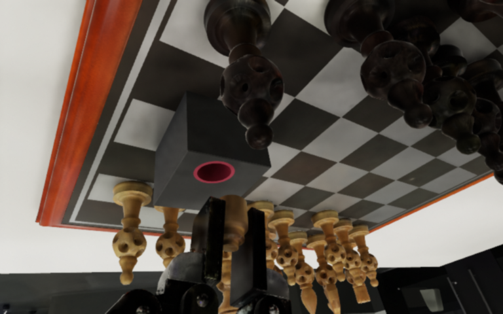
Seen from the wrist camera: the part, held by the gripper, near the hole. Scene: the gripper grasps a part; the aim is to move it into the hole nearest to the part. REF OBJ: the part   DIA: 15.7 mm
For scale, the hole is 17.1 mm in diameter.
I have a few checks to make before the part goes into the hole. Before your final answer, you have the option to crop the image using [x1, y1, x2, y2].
[120, 130, 280, 290]
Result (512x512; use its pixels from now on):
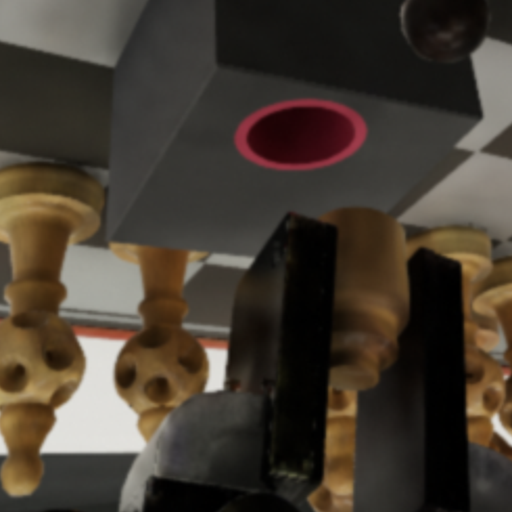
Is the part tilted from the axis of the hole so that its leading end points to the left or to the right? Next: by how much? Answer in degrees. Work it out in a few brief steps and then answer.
Leading end at [357, 232]
20 mm back along its center line: [351, 356]
If it were straight, that would be at [371, 363]
The difference has a component of 19.2 px to the left
At about 7.33 px/mm, that's 19.2 / 7.33 = 2.6 mm
Its rear end leans asin(2.6 / 20) = 7° that way, so its leading end points to the right
Answer: right, 7°
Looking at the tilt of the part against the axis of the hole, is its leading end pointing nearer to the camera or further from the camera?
further
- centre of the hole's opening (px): [301, 136]
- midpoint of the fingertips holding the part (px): [344, 274]
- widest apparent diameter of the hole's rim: 109 px
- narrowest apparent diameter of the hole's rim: 58 px
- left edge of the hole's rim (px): [246, 142]
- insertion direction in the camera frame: [-0.13, -0.82, 0.56]
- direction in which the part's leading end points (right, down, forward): [-0.01, -0.73, 0.68]
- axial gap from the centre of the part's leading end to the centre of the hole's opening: 17.6 mm
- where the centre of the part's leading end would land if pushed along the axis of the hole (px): [346, 133]
